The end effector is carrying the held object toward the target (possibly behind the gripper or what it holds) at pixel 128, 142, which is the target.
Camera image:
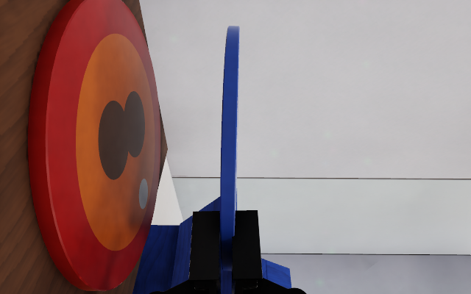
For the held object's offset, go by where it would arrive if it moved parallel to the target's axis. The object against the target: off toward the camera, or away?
away

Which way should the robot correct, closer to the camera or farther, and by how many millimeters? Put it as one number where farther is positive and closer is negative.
-19.8 mm

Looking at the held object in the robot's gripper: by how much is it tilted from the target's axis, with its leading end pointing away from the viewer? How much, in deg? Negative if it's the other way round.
0

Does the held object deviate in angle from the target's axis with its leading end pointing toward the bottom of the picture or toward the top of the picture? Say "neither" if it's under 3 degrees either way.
neither
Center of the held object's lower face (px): (227, 147)
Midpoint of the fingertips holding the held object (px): (226, 212)
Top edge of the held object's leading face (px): (229, 33)
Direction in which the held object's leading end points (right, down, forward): [-1.00, -0.02, 0.01]
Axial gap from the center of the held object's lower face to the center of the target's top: 33.1 mm
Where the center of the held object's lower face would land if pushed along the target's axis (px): (145, 147)
